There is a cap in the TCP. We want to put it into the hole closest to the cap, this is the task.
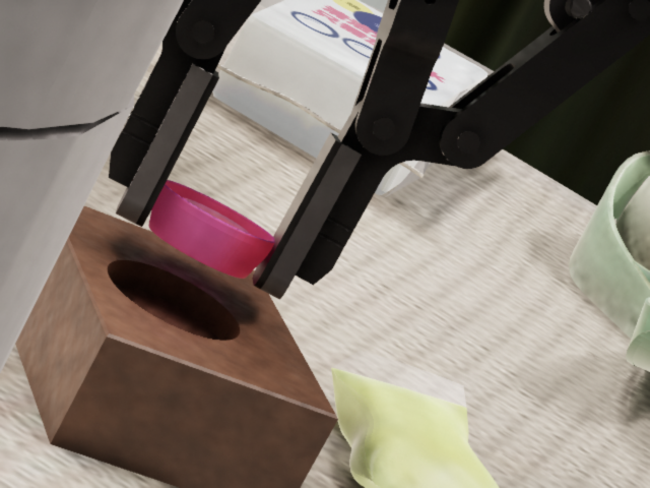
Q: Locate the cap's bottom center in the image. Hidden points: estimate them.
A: [197, 252]

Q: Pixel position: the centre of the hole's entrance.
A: [173, 299]

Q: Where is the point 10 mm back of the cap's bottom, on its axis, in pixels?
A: [217, 213]

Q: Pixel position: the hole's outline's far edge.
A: [184, 279]

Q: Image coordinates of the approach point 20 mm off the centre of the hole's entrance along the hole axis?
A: [214, 222]

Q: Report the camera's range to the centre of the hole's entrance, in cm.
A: 57.3 cm

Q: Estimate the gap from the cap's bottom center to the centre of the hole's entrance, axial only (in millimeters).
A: 6.8

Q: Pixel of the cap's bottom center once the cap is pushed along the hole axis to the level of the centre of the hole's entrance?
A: [183, 277]

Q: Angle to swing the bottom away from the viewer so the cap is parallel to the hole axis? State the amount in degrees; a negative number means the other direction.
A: 9

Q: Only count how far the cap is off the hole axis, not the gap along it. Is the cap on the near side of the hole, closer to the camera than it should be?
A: No

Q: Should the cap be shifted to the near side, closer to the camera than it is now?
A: Yes

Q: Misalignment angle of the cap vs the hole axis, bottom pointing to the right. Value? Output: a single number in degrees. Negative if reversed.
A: 0
